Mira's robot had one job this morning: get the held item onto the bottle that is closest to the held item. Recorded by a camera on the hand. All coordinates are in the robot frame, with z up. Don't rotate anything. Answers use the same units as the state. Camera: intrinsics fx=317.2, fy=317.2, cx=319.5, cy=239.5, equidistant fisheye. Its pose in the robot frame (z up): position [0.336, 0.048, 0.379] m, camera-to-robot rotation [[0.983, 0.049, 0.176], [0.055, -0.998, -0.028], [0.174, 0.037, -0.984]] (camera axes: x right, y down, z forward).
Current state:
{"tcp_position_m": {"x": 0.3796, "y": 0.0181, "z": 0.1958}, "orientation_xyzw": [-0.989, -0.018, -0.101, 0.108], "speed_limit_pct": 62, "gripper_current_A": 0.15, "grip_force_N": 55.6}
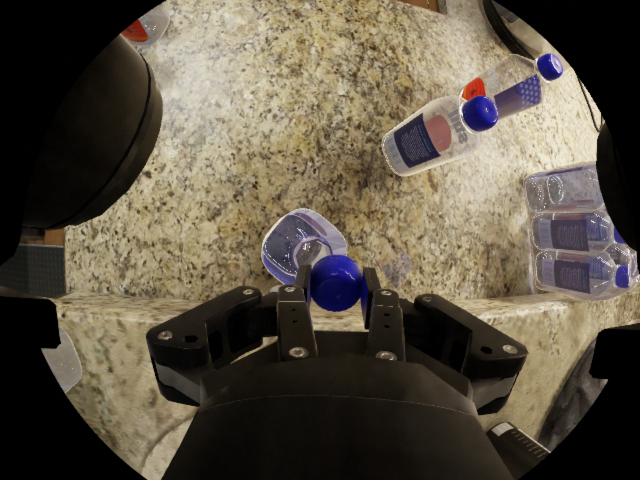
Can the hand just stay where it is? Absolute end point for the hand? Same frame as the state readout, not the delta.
{"x": 0.3796, "y": 0.0181, "z": 0.1958}
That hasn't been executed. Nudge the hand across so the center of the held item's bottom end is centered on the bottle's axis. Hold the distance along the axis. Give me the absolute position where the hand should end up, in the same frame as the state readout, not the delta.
{"x": 0.3694, "y": 0.0267, "z": 0.1958}
